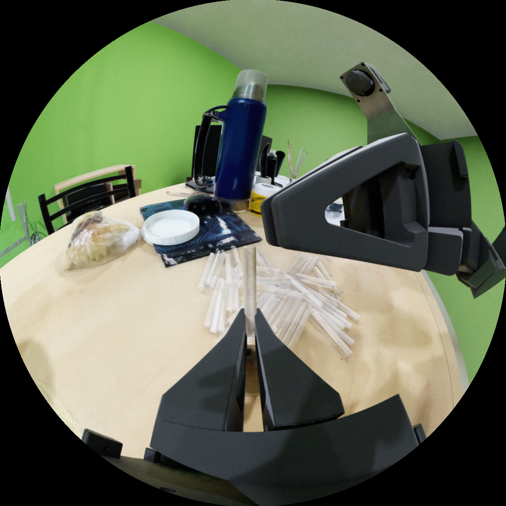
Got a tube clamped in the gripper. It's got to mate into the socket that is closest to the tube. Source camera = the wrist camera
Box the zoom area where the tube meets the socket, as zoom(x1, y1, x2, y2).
zoom(220, 270, 320, 370)
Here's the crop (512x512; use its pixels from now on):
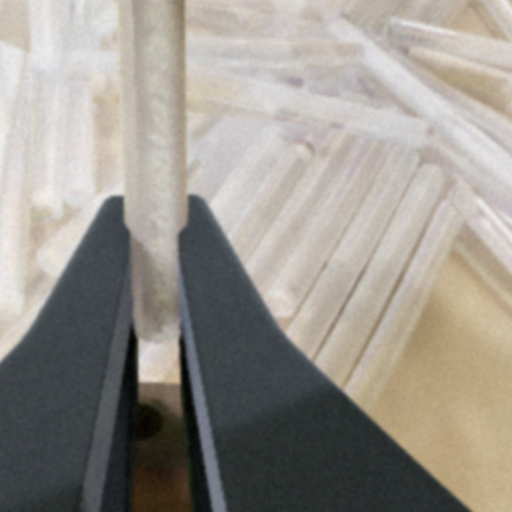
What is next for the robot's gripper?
Swing the tube's tail end 3.3 degrees further from the camera, pivoting on its leading end. Shift the tube 3.2 mm to the left. Then slide it straight in.
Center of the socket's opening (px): (133, 421)
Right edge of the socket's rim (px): (164, 421)
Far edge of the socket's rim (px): (133, 402)
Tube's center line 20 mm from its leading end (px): (155, 186)
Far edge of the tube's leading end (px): (158, 310)
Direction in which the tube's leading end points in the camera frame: [0.02, 0.97, 0.23]
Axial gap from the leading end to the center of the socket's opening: 15.2 mm
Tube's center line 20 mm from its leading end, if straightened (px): (159, 181)
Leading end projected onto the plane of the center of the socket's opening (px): (158, 419)
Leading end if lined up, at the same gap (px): (132, 329)
